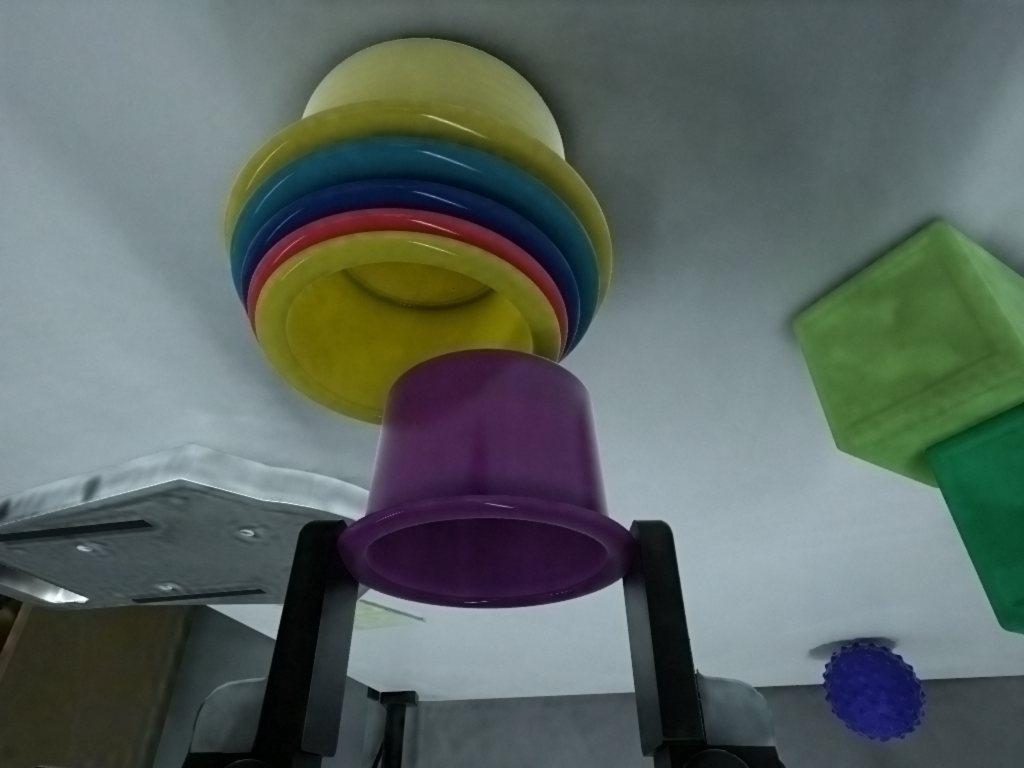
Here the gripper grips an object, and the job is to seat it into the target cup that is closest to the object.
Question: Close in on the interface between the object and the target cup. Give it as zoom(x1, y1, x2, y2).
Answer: zoom(190, 0, 810, 620)
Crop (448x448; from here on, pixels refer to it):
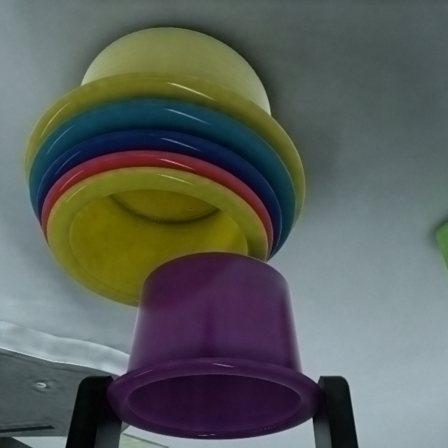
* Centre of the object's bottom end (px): [216, 292]
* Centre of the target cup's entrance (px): [159, 257]
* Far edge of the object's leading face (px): [211, 326]
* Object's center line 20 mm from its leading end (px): [215, 347]
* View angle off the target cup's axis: 52.1°
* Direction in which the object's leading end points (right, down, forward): [-0.01, -0.82, 0.58]
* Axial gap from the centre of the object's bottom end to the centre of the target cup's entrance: 3 mm
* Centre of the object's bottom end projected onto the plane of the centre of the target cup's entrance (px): [216, 285]
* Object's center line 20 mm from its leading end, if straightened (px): [215, 347]
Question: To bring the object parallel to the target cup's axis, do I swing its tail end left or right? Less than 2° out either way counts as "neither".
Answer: neither
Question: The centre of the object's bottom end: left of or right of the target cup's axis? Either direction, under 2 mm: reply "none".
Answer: Right
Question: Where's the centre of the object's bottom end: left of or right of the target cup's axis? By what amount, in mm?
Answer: Right, 18 mm
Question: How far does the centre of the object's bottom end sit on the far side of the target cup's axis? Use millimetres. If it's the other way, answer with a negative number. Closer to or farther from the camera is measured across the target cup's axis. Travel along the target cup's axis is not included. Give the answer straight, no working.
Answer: 13
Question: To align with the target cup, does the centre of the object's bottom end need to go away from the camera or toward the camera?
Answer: Toward
